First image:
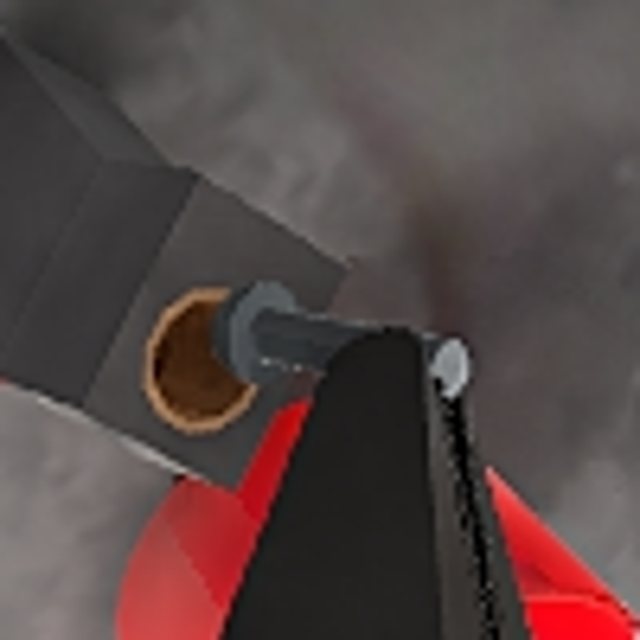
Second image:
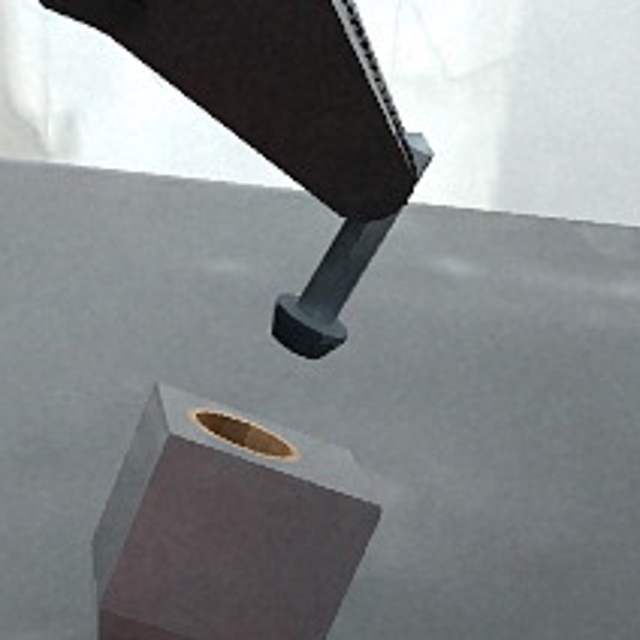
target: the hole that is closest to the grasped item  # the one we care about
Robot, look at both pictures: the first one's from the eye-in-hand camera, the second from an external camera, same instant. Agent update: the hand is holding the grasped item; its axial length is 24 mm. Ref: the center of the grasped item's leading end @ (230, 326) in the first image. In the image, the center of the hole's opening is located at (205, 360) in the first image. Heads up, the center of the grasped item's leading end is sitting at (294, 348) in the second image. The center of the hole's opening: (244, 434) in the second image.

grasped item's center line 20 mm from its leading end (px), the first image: (423, 365)
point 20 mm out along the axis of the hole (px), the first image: (339, 401)
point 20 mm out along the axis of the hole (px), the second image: (327, 236)
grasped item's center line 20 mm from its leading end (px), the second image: (400, 167)
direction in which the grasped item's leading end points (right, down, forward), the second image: [-0.48, 0.78, 0.40]
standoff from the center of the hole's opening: 9 mm
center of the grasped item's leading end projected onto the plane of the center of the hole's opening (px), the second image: (260, 428)
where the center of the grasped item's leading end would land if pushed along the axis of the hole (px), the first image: (178, 312)

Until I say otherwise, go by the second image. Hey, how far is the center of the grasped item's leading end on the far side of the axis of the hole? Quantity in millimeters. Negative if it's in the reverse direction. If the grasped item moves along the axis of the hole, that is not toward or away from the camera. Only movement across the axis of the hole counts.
5

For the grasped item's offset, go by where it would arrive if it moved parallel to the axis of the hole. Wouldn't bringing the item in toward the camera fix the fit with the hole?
Yes

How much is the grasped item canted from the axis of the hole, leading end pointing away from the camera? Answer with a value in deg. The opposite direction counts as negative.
9

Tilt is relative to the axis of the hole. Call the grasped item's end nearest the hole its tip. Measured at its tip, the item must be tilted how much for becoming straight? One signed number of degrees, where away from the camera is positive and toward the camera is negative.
-9°

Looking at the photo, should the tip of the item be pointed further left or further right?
It should be pointed further right.

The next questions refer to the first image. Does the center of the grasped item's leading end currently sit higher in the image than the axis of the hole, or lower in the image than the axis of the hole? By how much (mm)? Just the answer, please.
higher, 3 mm

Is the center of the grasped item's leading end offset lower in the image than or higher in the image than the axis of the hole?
higher
